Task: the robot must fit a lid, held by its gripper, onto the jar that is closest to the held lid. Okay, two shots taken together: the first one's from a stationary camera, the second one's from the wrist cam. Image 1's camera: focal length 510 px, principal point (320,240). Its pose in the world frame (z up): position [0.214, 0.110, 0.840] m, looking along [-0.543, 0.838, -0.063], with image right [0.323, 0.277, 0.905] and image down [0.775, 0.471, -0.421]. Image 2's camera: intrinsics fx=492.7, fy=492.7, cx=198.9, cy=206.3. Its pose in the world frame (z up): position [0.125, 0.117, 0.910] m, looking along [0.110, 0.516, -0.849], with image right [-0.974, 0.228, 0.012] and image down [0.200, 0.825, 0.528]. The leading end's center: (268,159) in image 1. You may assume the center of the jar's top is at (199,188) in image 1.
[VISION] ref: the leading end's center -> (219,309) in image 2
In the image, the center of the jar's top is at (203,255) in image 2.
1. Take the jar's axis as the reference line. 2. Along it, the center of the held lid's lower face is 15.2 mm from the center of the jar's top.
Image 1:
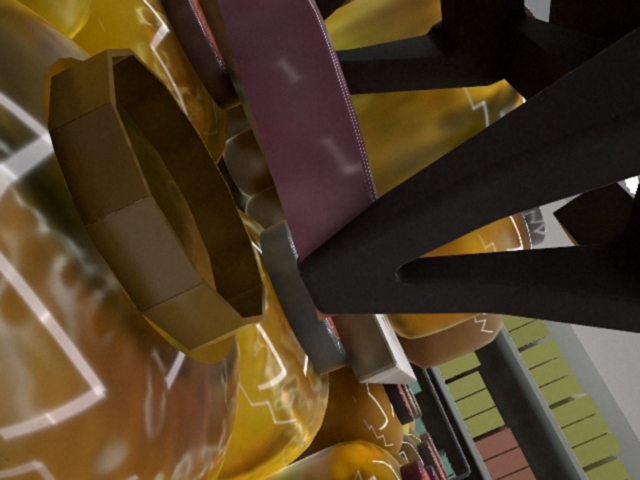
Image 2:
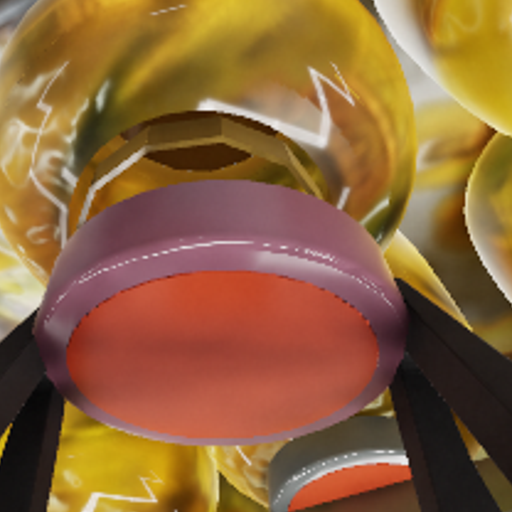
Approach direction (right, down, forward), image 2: [-0.01, -0.53, 0.85]
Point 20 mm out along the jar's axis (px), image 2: (205,314)
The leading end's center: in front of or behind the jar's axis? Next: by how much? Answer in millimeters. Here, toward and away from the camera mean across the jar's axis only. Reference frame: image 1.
4.4 mm behind
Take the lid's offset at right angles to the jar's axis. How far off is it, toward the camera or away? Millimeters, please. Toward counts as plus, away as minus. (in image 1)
-4.4 mm
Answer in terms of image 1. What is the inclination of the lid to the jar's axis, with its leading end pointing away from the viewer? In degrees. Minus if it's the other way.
-5
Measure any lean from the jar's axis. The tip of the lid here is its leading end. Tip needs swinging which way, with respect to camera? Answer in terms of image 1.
Away from the camera.
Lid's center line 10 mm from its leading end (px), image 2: (221,349)
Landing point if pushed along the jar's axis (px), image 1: (205,190)
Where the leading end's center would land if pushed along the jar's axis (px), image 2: (216,265)
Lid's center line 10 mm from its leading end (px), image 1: (312,146)
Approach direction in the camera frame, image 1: [-0.91, 0.42, 0.06]
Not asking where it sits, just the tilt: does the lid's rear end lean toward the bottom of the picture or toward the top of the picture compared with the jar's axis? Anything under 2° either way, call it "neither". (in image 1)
Down
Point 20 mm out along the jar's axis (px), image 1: (285,147)
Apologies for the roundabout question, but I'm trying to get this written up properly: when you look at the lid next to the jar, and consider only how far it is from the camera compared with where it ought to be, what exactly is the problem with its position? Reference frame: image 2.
It's too far from the camera
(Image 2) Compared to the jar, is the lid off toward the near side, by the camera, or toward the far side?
Toward the far side, 3.3 mm.
